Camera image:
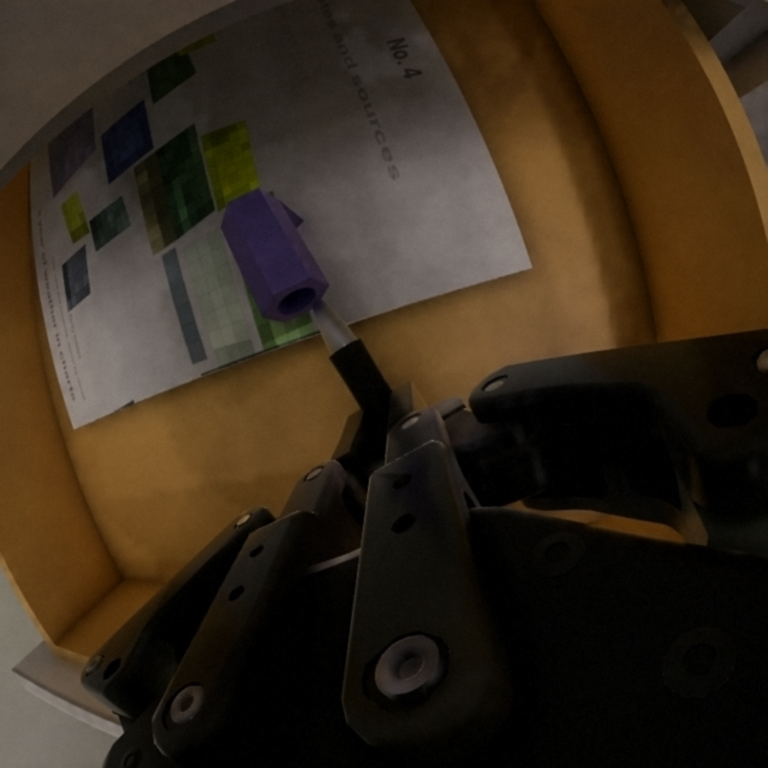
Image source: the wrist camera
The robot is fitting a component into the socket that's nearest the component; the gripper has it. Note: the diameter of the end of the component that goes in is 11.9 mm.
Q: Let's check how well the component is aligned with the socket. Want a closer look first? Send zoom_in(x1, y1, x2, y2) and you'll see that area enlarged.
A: zoom_in(240, 250, 410, 420)
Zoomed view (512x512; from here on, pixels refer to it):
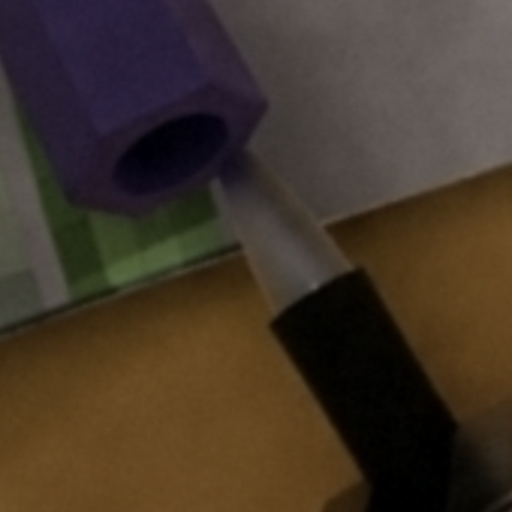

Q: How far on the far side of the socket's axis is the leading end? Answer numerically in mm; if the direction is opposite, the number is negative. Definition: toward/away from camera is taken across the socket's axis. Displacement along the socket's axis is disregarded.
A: +4.5

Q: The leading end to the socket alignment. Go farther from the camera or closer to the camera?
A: Closer

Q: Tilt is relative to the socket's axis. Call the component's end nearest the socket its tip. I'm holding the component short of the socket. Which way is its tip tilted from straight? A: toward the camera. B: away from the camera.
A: A

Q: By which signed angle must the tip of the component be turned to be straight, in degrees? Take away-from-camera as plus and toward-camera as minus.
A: +14°

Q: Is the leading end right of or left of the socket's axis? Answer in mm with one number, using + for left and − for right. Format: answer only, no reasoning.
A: -5.4

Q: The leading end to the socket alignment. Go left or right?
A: Left

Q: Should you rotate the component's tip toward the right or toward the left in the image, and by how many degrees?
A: Toward the right, 2°

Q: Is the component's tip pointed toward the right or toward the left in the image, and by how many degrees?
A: Toward the left, 2°
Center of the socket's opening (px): (170, 155)
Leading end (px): (231, 156)
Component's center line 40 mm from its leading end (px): (433, 487)
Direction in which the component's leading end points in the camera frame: [-0.52, -0.85, -0.05]
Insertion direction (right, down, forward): [-0.50, -0.84, 0.19]
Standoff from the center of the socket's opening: 1.3 mm
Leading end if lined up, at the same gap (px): (176, 165)
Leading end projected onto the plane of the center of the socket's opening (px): (226, 147)
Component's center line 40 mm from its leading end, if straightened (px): (424, 491)
